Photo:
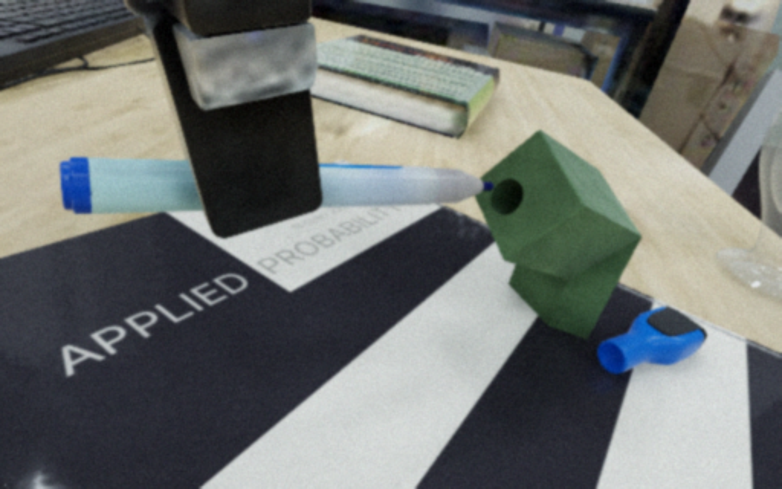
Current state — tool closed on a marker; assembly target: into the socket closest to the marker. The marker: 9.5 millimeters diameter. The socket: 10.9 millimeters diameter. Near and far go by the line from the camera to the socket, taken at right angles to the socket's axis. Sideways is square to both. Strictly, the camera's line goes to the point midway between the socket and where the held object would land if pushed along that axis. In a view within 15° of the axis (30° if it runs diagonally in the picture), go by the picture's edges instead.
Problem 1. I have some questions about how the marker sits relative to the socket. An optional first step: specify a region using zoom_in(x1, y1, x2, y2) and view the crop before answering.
zoom_in(350, 80, 540, 270)
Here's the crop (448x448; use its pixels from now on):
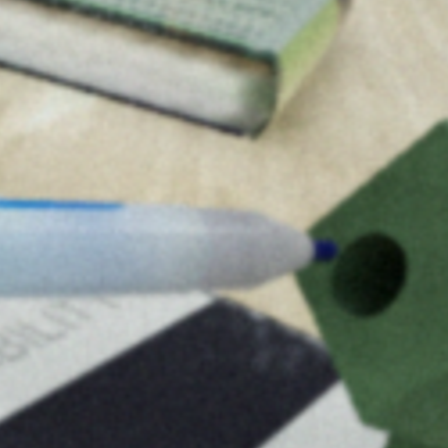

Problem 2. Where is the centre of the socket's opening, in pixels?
(368, 275)

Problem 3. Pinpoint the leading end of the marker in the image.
(334, 250)

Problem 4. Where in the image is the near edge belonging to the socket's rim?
(401, 290)

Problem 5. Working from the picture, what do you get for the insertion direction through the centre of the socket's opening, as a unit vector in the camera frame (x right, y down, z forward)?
[0.71, 0.18, 0.68]

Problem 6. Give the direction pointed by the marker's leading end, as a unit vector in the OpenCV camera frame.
[0.84, -0.06, 0.54]

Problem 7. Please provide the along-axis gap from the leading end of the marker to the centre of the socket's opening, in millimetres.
11.2

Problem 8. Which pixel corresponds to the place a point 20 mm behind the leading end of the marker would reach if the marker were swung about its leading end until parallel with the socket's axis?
(225, 200)

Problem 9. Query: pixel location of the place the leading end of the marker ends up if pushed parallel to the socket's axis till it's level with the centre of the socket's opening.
(385, 274)

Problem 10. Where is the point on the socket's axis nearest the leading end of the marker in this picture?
(316, 251)

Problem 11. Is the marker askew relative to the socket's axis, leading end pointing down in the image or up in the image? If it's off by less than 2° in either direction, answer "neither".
up

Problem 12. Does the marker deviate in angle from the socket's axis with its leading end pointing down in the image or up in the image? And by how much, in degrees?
17° up

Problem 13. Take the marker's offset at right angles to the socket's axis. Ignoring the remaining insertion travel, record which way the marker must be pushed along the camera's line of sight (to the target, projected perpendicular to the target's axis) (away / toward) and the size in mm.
Away, 2.4 mm

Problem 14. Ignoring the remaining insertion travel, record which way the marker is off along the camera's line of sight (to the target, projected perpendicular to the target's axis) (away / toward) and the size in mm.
Toward, 2.4 mm

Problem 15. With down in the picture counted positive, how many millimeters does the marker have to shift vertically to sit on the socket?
1.0 mm

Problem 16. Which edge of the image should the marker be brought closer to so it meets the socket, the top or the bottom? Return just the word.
bottom

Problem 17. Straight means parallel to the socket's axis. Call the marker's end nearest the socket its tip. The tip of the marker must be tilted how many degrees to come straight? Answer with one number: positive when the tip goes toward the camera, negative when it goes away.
-5°

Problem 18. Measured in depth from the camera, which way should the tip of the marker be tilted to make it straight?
Away from the camera
